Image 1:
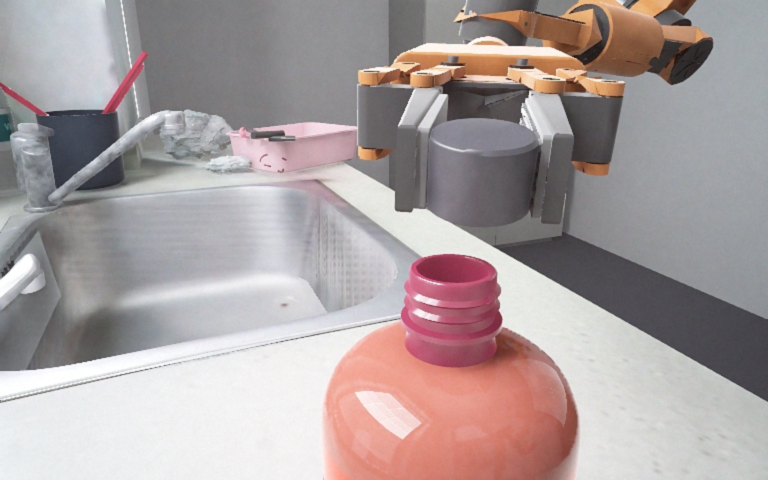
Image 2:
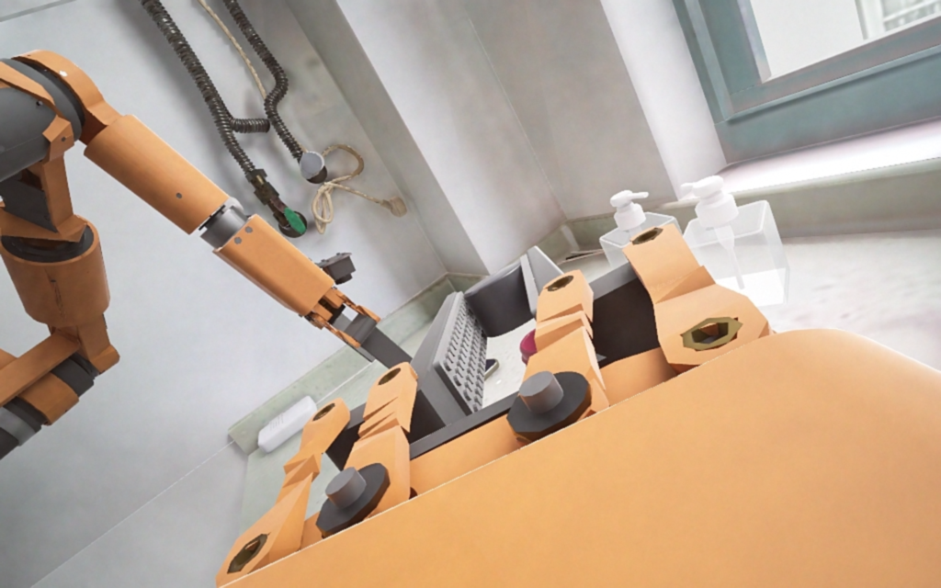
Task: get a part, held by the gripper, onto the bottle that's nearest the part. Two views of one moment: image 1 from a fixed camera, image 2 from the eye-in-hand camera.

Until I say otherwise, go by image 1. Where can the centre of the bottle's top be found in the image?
(453, 268)

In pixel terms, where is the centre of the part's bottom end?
(476, 204)

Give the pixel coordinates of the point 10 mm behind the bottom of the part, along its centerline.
(480, 167)

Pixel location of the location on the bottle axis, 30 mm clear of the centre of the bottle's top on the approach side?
(457, 148)

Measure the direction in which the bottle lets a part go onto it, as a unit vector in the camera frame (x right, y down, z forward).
[0.01, 0.95, 0.32]

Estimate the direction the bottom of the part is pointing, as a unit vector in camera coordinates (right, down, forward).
[0.01, 0.87, 0.49]

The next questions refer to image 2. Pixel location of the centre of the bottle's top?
(542, 336)

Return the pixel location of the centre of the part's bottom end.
(516, 319)

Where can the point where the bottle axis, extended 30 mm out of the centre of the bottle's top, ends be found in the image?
(508, 274)

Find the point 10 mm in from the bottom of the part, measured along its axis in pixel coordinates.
(503, 297)

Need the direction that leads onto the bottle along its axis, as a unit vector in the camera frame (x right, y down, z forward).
[0.49, 0.83, 0.28]

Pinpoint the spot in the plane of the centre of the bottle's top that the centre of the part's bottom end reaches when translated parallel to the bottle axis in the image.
(533, 350)

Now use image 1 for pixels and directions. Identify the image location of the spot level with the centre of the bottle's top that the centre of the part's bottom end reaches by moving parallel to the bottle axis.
(473, 258)

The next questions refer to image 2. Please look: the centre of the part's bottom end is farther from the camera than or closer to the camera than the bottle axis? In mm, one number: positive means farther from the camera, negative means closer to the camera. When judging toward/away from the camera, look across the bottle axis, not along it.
-7.0

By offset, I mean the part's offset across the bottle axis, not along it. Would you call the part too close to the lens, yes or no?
Yes

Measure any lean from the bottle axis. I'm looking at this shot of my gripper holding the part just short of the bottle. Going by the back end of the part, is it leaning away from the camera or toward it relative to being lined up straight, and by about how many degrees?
Away from the camera, 11°

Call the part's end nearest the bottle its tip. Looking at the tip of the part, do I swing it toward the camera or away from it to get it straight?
Away
